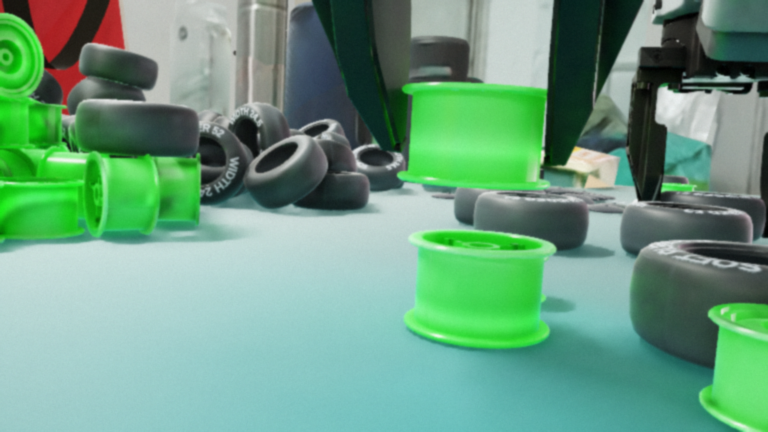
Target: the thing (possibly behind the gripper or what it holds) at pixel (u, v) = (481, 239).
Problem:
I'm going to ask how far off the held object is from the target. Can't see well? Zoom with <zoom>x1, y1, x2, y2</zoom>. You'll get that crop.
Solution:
<zoom>250, 50, 590, 390</zoom>
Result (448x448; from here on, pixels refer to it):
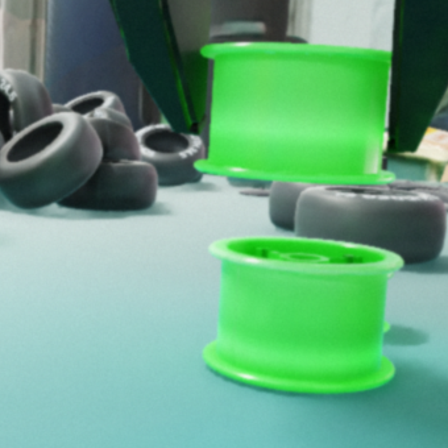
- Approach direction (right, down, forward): [-0.05, 0.99, 0.11]
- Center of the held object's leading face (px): (292, 174)
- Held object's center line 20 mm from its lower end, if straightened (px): (300, 56)
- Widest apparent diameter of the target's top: 195 px
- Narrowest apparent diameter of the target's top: 28 px
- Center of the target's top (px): (304, 249)
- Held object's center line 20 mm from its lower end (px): (301, 55)
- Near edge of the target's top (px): (304, 265)
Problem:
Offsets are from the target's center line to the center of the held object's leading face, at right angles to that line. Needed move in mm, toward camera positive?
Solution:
-4 mm
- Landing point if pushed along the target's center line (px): (287, 251)
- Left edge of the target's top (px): (208, 243)
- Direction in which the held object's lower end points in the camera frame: [-0.05, 0.99, 0.13]
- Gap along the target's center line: 13 mm
